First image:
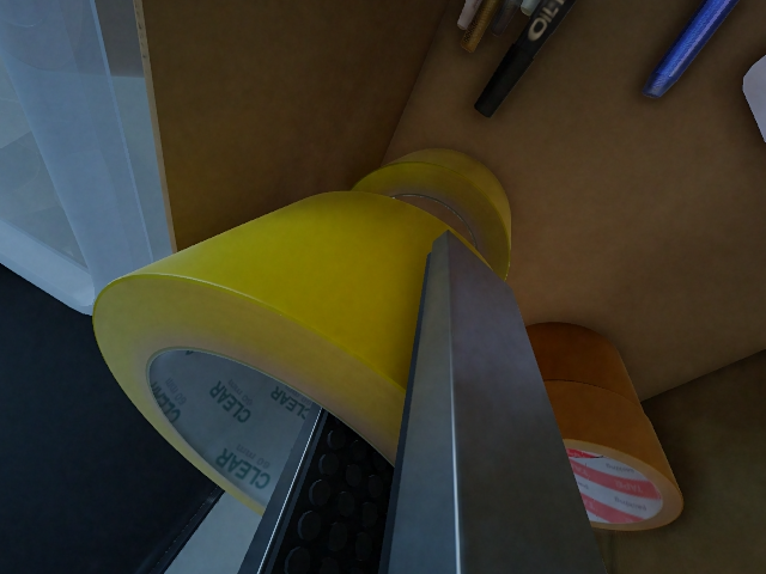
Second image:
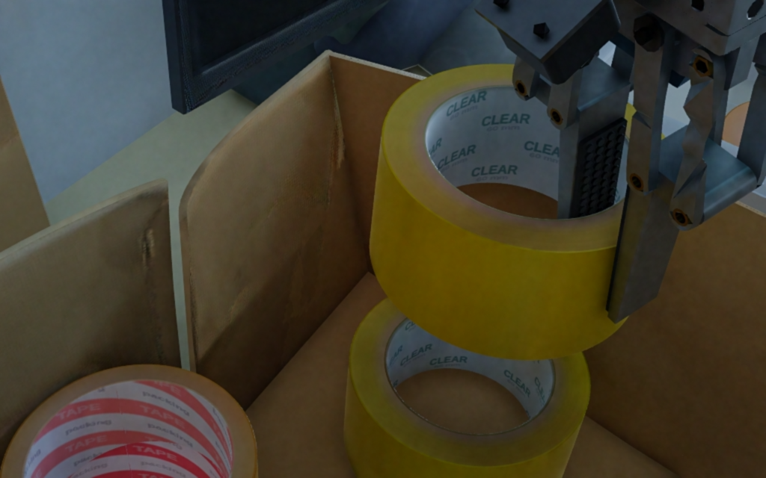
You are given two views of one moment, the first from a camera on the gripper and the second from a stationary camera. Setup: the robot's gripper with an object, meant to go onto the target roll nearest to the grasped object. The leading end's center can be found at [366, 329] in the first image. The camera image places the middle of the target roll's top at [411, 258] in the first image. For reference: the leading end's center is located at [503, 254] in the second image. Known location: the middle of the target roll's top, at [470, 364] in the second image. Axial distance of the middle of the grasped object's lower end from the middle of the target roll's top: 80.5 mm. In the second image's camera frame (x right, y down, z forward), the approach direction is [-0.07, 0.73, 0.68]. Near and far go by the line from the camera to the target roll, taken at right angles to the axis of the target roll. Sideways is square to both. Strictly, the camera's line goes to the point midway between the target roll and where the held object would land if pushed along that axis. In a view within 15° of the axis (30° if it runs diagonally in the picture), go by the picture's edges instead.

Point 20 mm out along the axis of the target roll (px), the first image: [402, 272]
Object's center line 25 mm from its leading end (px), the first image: [340, 372]
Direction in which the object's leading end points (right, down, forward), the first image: [0.35, -0.50, 0.79]
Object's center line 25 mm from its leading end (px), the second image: [514, 213]
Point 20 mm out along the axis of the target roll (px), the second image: [475, 338]
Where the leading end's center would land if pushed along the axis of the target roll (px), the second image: [477, 370]
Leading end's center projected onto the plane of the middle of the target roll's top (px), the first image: [416, 253]
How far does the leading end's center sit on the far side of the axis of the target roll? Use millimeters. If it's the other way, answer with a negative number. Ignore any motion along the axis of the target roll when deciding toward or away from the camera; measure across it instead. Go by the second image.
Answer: -3.2
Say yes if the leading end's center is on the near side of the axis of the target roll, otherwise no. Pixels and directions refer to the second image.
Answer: Yes
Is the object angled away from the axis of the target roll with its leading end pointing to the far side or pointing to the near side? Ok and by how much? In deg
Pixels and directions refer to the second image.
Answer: 1° to the far side
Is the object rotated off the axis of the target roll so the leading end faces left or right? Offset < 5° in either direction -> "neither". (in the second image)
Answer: neither
